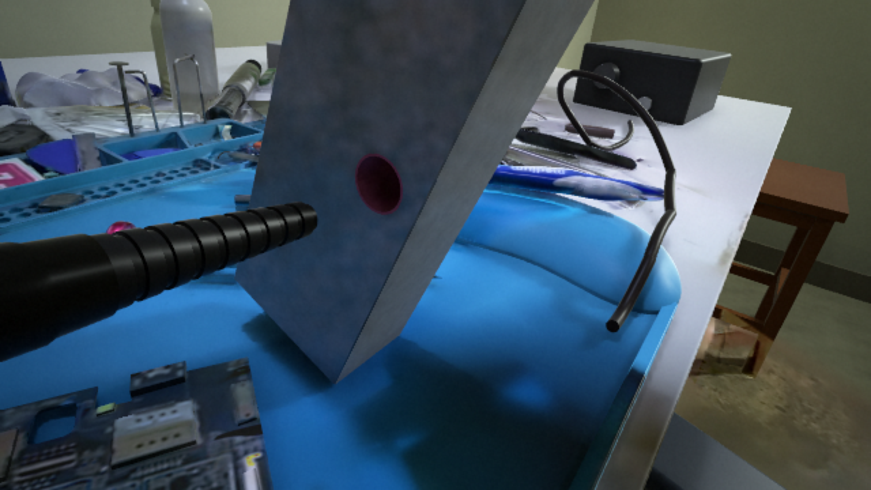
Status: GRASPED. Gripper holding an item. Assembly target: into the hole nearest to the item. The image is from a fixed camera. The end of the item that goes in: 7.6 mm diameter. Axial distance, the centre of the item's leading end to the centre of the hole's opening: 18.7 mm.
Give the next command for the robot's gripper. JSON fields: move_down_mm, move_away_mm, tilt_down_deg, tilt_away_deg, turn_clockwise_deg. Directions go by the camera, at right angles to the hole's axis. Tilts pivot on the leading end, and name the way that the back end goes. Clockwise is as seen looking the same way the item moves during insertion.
{"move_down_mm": -0.9, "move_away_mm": -1.3, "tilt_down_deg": 5, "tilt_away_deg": 7, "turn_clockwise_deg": 0}
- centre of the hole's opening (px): (378, 184)
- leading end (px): (307, 217)
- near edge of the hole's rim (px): (397, 176)
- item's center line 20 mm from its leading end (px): (210, 244)
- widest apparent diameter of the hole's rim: 58 px
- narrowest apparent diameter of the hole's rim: 40 px
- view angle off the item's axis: 46°
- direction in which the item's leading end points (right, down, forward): [0.50, -0.24, 0.83]
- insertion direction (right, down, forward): [0.57, -0.35, 0.74]
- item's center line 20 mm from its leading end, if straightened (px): (206, 257)
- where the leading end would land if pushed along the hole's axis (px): (375, 190)
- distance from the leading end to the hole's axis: 1.6 mm
